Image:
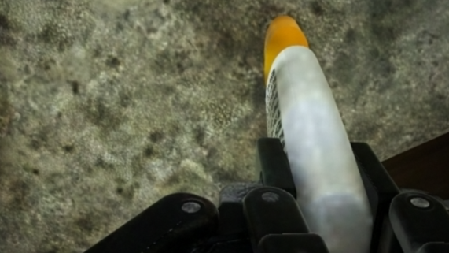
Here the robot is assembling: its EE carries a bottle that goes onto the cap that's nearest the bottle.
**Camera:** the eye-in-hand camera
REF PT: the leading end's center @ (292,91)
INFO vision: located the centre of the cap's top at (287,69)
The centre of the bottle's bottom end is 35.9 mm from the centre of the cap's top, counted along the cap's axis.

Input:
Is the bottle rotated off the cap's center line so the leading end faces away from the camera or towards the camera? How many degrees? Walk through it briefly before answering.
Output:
If it were straight, the bottle would be seen about 19° from end-on
It's seen about 31° from end-on
Its rear end leans 31 - 19 = 12° away from the camera, so its leading end points towards the camera
So: 12° towards
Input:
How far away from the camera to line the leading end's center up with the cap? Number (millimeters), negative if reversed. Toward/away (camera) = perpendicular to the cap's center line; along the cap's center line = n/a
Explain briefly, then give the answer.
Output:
Leading end at (292,91), cap at (287,69)
Gap along the axis ≈ 35.9 mm
Pushed straight on, it lands at (286,65)
Its miss has a component of 3.5 px towards the camera
Scale that way ≈ 2.16 px/mm
Offset = 3.5 / 2.16 = 1.6 mm
So: +1.6
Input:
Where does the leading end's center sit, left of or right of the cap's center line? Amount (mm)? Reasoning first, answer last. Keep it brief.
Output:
Leading end at (292,91), cap at (287,69)
Gap along the axis ≈ 35.9 mm
Pushed straight on, it lands at (286,65)
Its miss has a component of 0.1 px left
Scale that way ≈ 2.28 px/mm
Offset = 0.1 / 2.28 = 0.0 mm
So: 0.0 mm
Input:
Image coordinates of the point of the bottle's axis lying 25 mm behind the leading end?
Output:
(300,128)
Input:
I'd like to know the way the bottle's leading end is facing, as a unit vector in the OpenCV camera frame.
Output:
[0.03, -0.55, 0.84]
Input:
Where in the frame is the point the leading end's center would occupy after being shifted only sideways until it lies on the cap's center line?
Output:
(293,95)
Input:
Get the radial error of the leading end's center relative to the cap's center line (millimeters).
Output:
1.6
